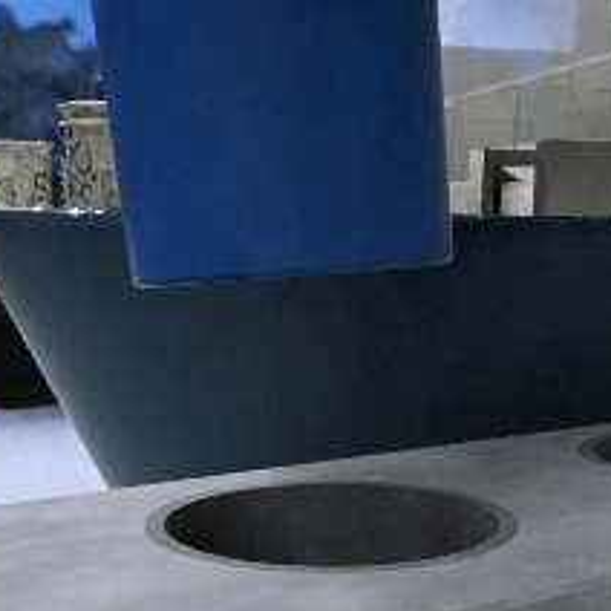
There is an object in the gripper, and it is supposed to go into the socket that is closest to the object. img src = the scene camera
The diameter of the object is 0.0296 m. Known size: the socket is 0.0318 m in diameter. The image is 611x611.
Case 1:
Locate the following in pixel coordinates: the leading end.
(295, 275)

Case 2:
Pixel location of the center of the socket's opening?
(333, 519)

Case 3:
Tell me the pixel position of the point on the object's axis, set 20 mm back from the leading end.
(269, 32)

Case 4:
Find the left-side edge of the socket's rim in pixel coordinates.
(164, 520)

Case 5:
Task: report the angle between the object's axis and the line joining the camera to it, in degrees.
90°

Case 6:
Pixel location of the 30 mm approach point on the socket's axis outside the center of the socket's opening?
(329, 177)

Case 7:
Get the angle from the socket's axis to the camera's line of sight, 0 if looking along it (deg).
76°

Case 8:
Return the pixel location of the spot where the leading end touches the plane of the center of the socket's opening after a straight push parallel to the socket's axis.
(300, 504)

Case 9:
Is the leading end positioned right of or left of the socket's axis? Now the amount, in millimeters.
left, 3.2 mm

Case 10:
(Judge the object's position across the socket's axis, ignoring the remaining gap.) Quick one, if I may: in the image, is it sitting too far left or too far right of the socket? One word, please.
left

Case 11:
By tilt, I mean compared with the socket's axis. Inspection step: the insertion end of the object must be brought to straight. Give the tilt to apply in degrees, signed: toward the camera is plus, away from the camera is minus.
-3°

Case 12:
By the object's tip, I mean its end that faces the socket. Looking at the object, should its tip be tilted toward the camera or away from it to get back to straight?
away

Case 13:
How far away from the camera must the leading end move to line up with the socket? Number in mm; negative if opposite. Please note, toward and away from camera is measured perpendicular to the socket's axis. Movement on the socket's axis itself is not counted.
-6.1

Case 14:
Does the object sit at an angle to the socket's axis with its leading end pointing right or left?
right

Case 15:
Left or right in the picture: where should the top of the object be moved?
Right
